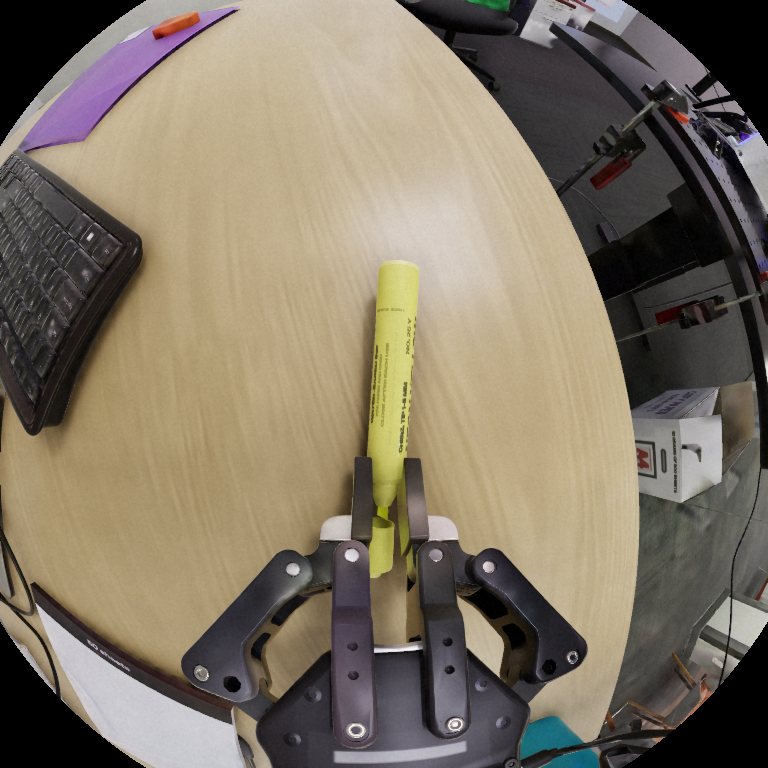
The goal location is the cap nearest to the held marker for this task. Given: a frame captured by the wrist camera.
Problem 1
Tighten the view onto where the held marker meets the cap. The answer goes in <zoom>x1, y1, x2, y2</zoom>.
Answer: <zoom>330, 450, 430, 550</zoom>
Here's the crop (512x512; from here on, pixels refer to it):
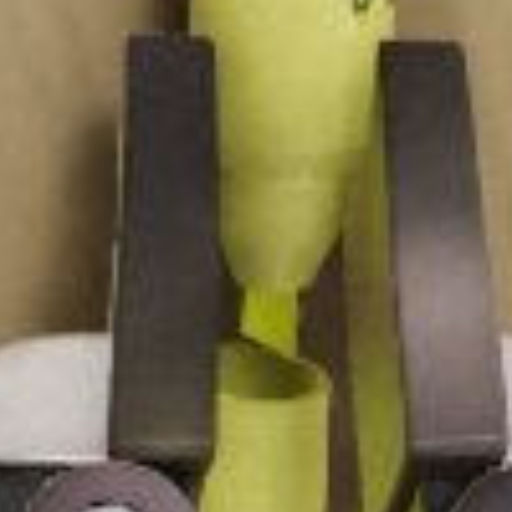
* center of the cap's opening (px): [248, 372]
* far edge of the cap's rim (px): [251, 348]
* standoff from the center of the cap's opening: 2.2 mm
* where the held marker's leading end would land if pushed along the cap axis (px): [274, 376]
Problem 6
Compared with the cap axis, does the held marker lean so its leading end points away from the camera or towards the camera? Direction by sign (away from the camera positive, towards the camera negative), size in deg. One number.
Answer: 6
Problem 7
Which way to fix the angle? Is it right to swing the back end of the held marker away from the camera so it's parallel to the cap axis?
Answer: yes
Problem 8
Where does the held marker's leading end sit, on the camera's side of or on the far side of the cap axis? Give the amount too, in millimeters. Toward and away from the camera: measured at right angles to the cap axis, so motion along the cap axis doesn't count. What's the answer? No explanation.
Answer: 0.1 mm to the camera's side
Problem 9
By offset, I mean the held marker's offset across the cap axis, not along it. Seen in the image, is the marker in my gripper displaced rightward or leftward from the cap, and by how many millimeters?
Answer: Rightward, 2.4 mm
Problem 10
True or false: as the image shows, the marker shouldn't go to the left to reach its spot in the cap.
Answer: False
